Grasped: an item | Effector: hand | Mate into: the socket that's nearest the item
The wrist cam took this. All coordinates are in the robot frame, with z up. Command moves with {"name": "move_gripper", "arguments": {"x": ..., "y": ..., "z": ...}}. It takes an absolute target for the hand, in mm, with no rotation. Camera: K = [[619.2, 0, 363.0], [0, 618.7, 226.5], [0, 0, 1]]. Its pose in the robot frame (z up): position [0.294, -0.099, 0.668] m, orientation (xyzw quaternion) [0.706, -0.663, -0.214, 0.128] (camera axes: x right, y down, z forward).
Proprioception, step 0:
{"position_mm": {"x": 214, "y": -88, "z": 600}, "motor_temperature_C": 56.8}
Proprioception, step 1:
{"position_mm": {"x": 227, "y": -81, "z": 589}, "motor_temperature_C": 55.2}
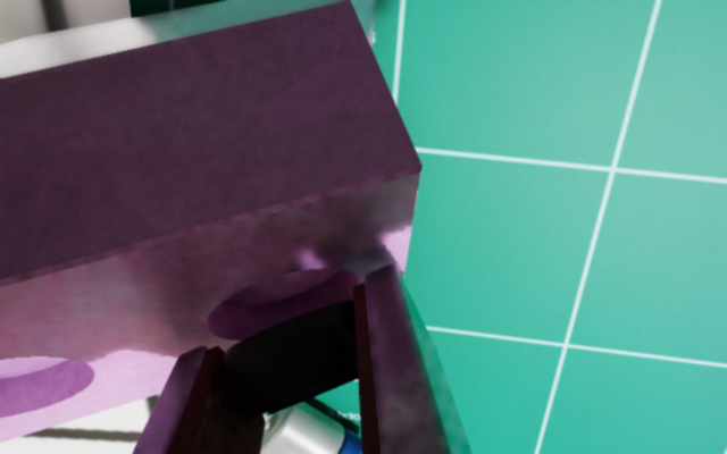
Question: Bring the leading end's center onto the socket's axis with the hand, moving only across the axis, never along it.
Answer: {"name": "move_gripper", "arguments": {"x": 227, "y": -81, "z": 589}}
